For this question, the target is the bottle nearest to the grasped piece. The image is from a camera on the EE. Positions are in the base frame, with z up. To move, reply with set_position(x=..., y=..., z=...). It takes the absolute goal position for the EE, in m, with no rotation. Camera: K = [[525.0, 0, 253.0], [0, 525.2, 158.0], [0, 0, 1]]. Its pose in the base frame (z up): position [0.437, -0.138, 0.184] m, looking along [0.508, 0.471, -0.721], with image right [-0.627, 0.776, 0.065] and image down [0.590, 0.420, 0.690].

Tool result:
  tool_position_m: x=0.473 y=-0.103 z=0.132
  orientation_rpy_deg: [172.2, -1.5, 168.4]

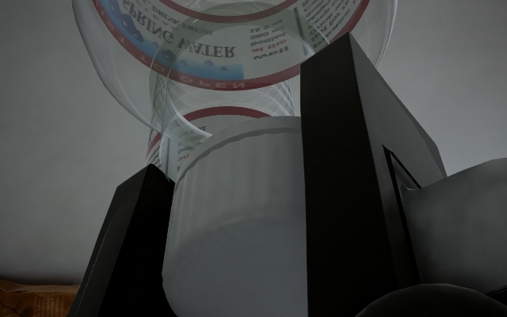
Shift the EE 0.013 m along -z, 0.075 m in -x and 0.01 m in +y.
set_position(x=0.398, y=-0.093, z=0.119)

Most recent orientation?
[172.2, -1.5, 168.4]
